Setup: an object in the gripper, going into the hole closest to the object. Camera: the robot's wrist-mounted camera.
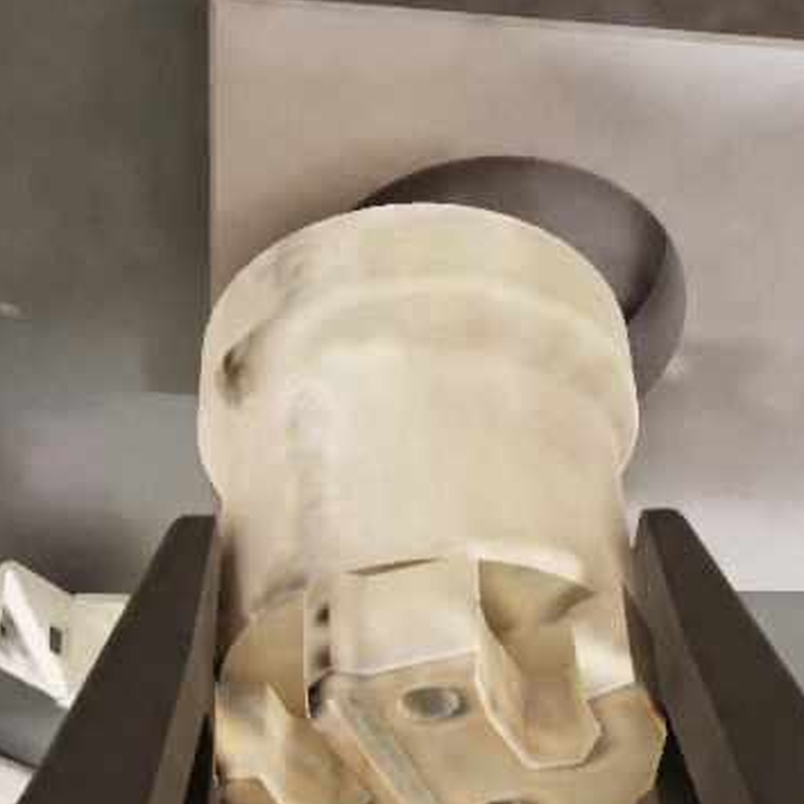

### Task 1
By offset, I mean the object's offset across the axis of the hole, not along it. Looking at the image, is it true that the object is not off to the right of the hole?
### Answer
Yes

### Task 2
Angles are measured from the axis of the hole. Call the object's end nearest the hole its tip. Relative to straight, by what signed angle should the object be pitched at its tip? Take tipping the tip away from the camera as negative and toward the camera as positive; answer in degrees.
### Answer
-4°

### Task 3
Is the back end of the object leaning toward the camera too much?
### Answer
No

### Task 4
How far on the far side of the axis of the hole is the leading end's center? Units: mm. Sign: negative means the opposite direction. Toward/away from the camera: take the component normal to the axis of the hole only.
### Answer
-5.3

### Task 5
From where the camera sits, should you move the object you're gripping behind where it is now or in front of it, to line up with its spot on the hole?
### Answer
Behind

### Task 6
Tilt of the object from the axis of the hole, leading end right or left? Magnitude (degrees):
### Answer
Right, 1°

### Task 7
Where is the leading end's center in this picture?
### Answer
[418, 359]

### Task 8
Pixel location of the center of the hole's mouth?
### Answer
[493, 322]

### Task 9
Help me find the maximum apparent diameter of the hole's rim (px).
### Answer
394 px

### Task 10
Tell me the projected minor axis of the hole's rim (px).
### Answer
303 px

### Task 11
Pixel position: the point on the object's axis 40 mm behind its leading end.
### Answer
[435, 727]

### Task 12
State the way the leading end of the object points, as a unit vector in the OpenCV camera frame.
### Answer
[-0.11, -0.72, 0.69]

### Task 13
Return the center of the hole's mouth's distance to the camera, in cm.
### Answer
15.5 cm

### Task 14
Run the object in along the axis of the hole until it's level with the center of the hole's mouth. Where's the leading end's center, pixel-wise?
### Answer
[414, 290]

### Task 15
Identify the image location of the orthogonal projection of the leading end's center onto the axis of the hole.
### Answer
[502, 392]

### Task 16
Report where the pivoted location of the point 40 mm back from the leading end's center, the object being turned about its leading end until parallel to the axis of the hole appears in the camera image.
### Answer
[441, 706]
